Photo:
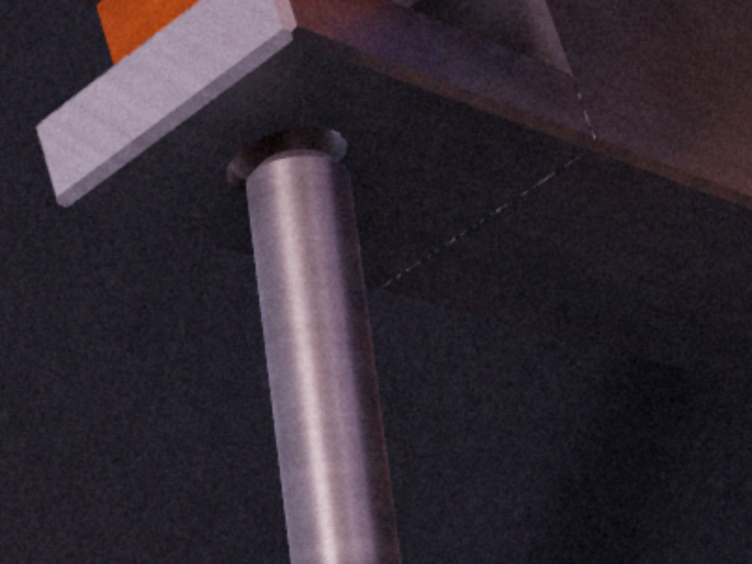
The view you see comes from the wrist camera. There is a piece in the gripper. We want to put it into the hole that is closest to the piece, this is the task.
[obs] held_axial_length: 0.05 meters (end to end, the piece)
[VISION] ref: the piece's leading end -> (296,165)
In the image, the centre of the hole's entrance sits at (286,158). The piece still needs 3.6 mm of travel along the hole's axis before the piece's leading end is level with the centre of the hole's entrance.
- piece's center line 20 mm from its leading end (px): (337,491)
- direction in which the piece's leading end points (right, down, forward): [-0.14, -0.95, 0.29]
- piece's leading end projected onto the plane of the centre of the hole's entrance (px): (279,112)
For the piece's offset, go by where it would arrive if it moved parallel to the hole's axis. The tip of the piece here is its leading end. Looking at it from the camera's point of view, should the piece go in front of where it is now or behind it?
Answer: behind
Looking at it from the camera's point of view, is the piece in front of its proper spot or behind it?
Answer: front
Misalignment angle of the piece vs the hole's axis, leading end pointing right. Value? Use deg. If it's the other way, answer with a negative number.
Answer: 9.3
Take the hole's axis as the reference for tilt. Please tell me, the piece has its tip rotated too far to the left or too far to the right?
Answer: Too far to the right.
